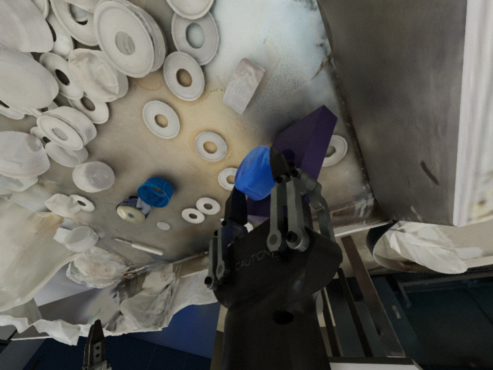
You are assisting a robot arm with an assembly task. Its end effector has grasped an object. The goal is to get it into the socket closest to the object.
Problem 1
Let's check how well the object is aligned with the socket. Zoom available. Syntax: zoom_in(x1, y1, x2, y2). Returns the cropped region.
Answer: zoom_in(200, 120, 320, 240)
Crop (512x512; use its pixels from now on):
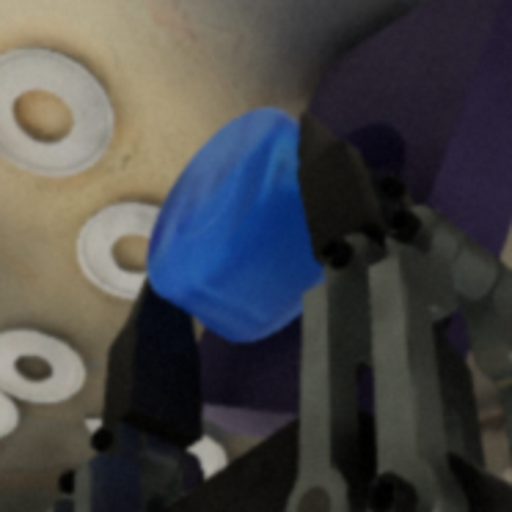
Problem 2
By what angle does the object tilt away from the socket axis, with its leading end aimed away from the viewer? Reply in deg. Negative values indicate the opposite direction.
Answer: +8
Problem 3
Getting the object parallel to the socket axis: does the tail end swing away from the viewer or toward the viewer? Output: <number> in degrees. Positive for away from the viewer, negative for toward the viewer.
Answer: +8
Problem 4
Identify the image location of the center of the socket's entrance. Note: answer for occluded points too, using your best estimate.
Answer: (320, 217)
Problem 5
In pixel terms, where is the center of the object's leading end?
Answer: (279, 244)
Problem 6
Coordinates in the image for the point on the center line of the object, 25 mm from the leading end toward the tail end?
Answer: (207, 196)
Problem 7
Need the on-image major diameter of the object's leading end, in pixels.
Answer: 220 px
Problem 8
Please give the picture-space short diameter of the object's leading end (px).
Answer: 111 px
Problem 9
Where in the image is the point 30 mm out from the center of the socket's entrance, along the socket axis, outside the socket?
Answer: (231, 155)
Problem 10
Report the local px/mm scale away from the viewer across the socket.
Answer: 1.5
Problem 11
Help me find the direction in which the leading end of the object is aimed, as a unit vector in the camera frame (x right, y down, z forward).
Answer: [0.77, 0.47, 0.44]
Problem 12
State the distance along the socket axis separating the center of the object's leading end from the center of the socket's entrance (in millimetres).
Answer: 5.5 mm
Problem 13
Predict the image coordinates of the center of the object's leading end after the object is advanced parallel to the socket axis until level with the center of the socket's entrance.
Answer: (295, 254)
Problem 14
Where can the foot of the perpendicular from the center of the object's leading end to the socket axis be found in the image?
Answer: (304, 206)
